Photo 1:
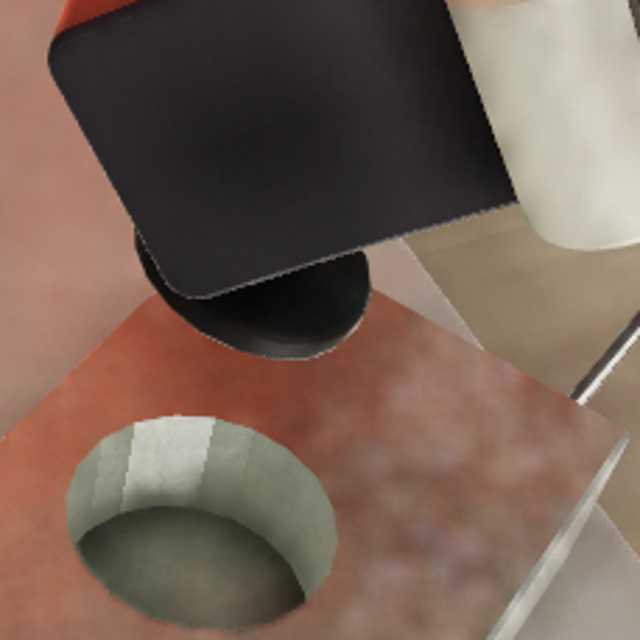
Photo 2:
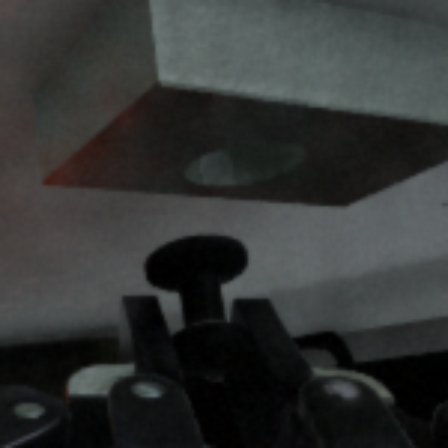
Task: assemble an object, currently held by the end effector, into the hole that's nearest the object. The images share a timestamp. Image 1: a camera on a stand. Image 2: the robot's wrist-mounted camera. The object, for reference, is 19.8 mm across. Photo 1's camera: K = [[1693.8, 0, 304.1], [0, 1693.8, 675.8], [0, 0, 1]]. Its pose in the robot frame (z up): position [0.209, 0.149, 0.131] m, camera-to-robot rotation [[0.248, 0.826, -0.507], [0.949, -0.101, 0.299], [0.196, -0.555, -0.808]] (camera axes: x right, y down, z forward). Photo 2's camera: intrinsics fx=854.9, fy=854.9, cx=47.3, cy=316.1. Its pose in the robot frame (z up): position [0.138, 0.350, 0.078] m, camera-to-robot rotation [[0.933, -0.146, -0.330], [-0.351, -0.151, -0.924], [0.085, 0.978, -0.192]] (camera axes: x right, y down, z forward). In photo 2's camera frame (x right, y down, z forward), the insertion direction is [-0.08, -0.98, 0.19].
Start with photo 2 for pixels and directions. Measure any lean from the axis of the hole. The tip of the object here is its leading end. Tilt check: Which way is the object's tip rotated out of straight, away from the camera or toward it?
The tip is rotated 12° away from the camera.
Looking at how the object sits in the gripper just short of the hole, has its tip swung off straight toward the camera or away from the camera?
Its tip has swung 12° away from the camera.
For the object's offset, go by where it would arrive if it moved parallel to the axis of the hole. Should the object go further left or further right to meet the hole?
right
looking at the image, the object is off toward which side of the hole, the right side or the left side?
the left side
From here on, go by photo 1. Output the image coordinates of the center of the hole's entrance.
(203, 518)
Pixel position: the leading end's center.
(247, 269)
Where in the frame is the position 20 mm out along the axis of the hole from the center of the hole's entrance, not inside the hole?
(242, 352)
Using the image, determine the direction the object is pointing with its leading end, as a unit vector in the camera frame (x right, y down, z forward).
[-0.40, 0.51, 0.77]
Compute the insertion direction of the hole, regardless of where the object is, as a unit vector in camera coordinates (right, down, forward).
[-0.20, 0.55, 0.81]
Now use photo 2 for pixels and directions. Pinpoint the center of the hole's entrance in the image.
(244, 165)
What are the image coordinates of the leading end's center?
(194, 257)
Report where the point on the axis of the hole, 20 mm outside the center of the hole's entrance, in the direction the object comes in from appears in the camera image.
(258, 263)
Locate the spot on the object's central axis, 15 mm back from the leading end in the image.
(206, 328)
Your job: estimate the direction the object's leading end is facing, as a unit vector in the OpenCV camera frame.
[-0.08, -0.92, 0.39]
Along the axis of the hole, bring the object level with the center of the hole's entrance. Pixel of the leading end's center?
(184, 171)
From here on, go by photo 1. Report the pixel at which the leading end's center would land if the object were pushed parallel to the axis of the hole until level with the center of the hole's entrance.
(214, 416)
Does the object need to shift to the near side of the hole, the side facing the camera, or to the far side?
near
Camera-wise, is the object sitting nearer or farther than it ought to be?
farther
